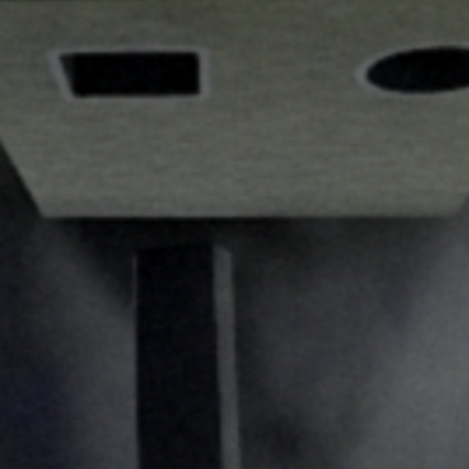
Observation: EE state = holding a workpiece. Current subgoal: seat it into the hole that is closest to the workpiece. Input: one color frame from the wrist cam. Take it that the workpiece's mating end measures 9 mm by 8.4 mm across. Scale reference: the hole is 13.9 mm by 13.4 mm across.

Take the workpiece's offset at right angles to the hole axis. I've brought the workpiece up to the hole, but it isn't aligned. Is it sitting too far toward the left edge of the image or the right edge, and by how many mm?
The right edge, 6 mm
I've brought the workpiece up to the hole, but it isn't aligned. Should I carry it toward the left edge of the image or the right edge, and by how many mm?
The left edge, 6 mm
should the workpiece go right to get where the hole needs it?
no
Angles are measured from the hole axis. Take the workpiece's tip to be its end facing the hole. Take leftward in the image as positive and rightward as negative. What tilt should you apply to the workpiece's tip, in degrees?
-4°
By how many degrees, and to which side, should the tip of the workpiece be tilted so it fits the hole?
4° to the right
